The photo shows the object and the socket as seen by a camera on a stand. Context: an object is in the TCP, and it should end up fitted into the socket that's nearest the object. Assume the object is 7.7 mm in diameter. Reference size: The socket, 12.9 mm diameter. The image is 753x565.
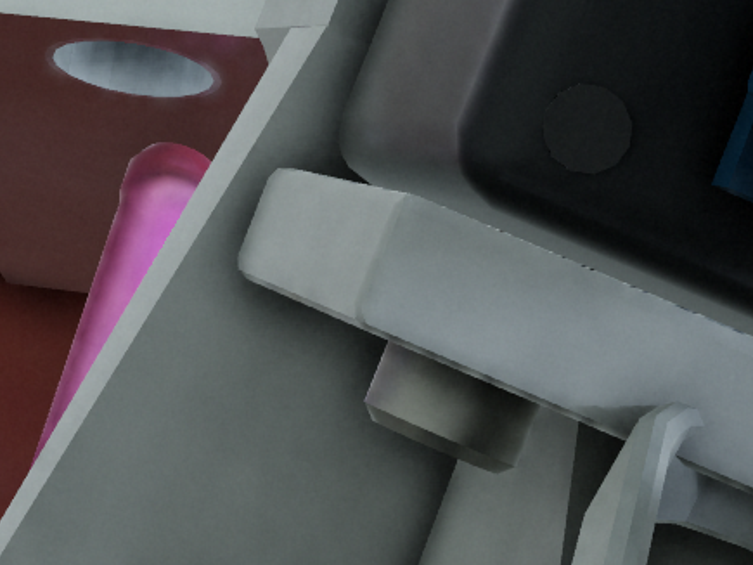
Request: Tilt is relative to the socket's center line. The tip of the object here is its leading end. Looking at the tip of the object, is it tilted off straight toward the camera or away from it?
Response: Away
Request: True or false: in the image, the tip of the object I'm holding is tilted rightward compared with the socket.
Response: True
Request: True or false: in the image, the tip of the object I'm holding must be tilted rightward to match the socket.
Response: False
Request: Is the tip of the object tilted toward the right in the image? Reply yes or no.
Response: yes
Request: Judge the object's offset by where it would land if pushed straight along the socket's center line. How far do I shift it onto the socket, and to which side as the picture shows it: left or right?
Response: 5 mm to the left
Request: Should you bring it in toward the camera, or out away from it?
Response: In toward the camera
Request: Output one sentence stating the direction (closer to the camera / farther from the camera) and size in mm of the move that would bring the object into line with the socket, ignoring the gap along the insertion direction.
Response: Move it 2 mm closer to the camera.
